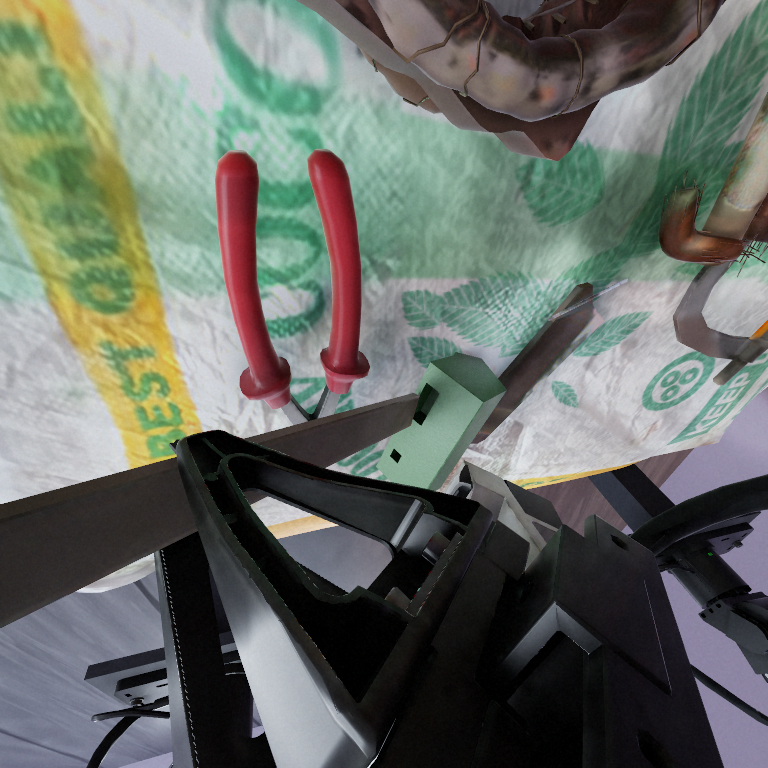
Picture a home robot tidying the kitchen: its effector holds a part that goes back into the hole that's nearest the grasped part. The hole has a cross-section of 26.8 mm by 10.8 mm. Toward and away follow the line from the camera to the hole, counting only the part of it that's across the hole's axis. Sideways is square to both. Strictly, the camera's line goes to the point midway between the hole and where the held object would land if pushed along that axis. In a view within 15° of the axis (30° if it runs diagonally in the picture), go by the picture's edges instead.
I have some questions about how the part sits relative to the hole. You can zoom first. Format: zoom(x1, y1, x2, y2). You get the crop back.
zoom(290, 330, 440, 480)
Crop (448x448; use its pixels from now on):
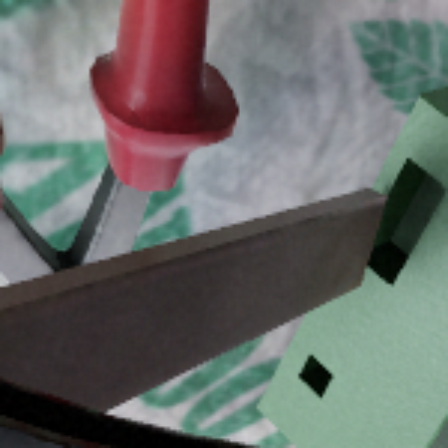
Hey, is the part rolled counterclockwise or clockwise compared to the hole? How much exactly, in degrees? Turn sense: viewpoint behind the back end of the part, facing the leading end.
14.8 degrees counterclockwise
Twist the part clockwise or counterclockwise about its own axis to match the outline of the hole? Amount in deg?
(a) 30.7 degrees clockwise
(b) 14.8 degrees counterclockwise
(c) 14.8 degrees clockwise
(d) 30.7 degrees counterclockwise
c
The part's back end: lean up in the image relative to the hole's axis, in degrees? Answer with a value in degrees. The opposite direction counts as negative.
0.7
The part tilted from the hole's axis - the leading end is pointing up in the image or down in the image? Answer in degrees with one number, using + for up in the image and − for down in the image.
-0.7
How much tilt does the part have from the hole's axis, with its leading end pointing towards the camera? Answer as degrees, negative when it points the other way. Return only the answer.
-11.4
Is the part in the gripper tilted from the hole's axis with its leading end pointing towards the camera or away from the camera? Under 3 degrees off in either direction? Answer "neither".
Away
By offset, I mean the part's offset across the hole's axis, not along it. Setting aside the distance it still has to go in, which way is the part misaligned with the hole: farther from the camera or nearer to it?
Farther
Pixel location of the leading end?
[365, 238]
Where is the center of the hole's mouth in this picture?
[399, 223]
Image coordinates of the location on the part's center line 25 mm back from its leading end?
[309, 260]
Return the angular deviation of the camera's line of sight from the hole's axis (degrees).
36.2
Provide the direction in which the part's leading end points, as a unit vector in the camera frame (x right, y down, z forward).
[0.49, -0.10, 0.87]
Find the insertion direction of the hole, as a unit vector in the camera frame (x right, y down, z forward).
[0.63, -0.19, 0.76]
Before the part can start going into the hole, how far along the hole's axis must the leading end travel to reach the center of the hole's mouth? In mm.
5 mm
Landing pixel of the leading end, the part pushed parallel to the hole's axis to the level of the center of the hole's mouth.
[379, 232]
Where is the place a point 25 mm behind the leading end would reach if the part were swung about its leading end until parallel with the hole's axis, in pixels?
[289, 270]
